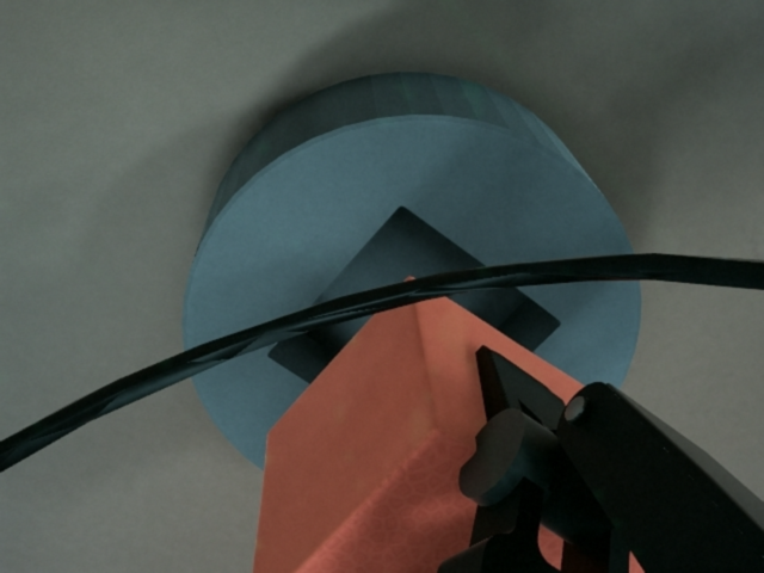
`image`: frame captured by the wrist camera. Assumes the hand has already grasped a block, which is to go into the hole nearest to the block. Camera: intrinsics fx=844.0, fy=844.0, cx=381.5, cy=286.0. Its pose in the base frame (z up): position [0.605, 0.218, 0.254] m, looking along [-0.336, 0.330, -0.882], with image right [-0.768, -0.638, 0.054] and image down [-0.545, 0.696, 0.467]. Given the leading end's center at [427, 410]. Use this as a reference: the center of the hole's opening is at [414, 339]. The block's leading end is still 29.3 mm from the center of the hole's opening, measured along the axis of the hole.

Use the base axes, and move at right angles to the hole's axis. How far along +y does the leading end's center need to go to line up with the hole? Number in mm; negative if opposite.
-2.5

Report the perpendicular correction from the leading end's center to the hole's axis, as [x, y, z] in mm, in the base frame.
[3.3, -2.5, 0.0]

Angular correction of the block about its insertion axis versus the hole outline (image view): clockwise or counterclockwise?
clockwise

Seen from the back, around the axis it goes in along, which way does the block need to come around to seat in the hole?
Clockwise

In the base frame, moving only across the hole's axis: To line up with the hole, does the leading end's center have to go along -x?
No

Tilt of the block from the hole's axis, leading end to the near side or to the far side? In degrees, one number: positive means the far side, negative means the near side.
-1

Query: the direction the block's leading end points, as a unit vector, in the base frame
[0.02, -0.01, -1.00]

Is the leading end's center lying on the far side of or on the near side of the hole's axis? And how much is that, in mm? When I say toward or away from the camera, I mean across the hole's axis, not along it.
4.1 mm to the far side
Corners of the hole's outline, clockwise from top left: [402, 201], [562, 323], [424, 456], [265, 356]
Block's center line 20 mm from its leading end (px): [436, 461]
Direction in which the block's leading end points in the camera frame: [-0.06, -0.49, 0.87]
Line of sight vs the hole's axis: 32°
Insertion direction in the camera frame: [-0.05, -0.47, 0.88]
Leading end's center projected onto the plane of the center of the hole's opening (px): [417, 351]
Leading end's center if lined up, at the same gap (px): [424, 398]
